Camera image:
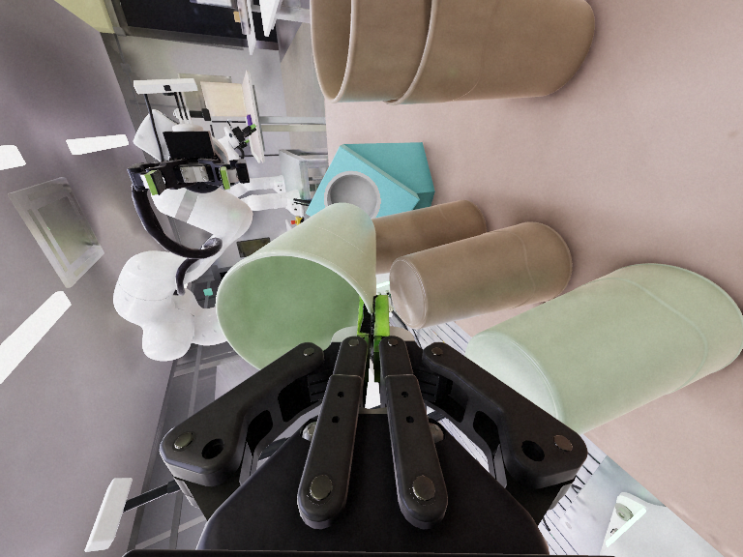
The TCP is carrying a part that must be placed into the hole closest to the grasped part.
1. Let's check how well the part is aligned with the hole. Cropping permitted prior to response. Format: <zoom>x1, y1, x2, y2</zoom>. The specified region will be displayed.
<zoom>190, 70, 490, 370</zoom>
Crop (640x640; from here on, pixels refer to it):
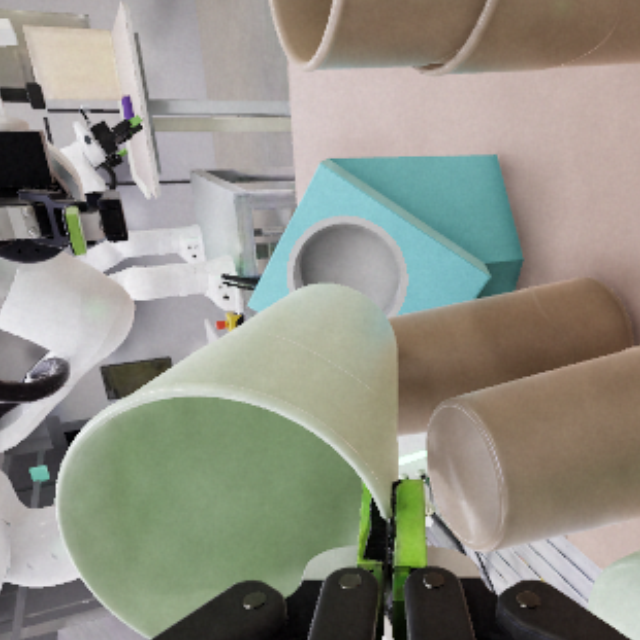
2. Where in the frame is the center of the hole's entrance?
[347, 280]
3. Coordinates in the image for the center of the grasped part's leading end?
[330, 349]
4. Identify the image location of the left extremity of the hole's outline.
[293, 279]
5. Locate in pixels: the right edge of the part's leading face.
[396, 351]
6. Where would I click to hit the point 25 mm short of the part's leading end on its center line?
[321, 366]
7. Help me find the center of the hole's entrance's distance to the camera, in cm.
40.6 cm
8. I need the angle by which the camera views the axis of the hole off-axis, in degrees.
15
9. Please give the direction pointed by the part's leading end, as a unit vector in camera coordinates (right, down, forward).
[0.08, -0.46, 0.88]
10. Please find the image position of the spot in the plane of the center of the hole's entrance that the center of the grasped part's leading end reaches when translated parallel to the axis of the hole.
[350, 289]
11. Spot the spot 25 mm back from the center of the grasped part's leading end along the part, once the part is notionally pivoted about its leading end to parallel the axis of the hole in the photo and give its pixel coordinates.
[324, 368]
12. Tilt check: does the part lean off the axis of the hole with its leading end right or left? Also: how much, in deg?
3° right
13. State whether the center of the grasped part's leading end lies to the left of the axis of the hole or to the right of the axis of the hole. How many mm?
1.8 mm right
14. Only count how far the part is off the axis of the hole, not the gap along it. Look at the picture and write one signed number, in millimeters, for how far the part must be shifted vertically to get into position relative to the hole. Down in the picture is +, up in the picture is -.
-6.3 mm
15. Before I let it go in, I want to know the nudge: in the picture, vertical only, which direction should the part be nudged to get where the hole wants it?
Up
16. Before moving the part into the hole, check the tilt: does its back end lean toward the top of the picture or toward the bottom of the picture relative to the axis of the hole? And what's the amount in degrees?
2° up
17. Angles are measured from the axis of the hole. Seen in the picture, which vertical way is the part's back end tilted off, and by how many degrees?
Up, 2°
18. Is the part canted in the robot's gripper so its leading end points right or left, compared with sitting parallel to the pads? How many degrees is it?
4° right
